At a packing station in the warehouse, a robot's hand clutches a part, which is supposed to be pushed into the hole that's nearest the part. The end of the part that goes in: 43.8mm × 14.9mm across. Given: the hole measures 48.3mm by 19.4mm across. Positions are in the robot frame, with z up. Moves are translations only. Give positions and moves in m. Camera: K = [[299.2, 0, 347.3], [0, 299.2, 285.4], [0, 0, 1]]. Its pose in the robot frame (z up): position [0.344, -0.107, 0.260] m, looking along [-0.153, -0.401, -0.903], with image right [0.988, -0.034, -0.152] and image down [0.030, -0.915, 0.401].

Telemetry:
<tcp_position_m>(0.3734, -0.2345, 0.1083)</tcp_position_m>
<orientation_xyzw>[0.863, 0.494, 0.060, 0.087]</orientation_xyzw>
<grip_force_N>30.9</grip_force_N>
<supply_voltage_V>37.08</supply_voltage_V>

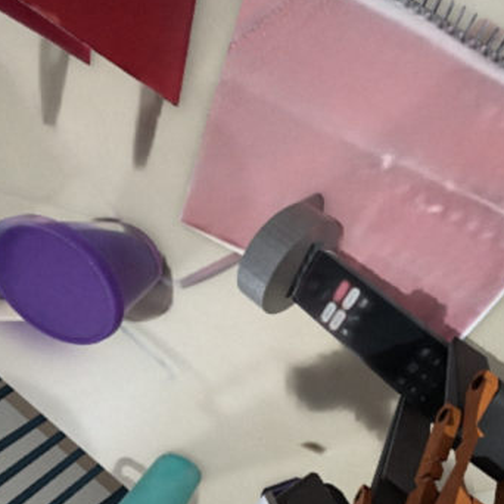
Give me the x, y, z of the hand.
(0.3734, -0.2345, 0.1083)
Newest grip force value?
30.9 N
